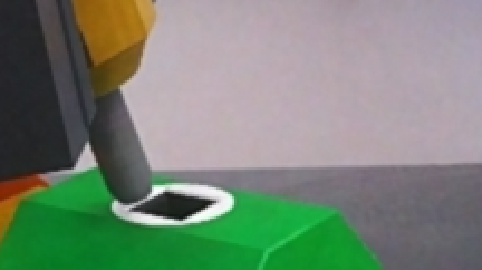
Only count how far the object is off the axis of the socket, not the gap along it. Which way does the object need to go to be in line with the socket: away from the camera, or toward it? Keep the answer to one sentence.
It needs to go away from the camera.

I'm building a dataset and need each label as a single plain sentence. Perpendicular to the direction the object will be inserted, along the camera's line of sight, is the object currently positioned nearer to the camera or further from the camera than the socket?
It is positioned nearer to the camera.

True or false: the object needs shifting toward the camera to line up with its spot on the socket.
False

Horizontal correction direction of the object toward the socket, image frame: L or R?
R

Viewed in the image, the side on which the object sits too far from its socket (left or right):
Left

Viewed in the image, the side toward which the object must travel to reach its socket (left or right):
Right

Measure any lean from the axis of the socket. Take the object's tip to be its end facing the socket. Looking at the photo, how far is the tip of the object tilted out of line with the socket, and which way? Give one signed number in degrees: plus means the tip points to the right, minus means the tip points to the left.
17°

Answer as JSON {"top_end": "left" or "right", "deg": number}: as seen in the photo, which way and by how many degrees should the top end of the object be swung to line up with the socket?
{"top_end": "right", "deg": 17}
